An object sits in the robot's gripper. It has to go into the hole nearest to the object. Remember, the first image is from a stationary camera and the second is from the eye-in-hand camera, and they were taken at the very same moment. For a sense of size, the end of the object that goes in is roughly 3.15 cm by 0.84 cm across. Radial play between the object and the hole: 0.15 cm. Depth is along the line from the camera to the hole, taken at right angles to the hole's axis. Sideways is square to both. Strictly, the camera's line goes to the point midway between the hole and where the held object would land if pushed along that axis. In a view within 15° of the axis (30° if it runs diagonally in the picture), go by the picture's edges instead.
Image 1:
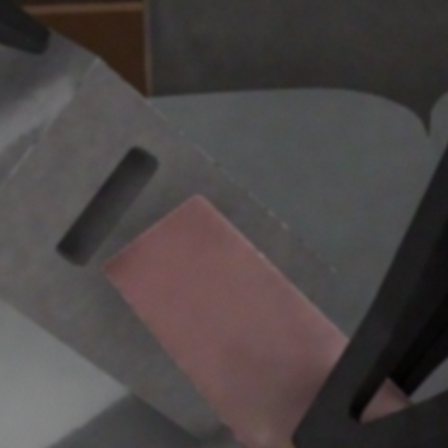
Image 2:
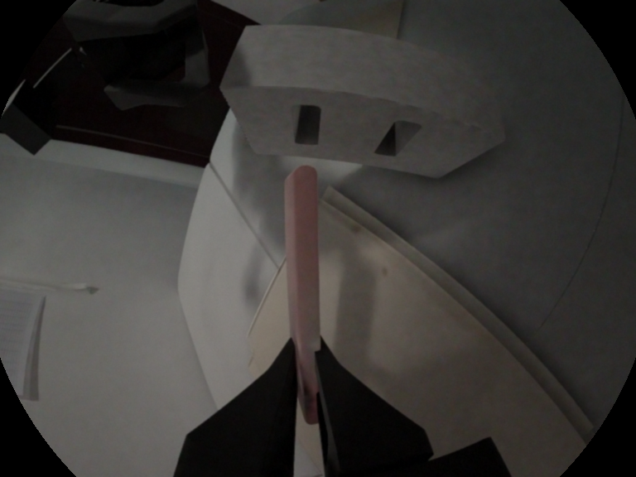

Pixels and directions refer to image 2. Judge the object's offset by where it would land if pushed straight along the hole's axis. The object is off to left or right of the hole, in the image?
Left
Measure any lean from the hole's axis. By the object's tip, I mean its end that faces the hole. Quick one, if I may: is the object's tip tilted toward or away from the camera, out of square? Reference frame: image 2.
Toward
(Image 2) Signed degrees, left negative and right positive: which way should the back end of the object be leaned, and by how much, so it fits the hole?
-8°
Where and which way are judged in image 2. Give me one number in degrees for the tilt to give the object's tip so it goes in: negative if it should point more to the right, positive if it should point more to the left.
-8°
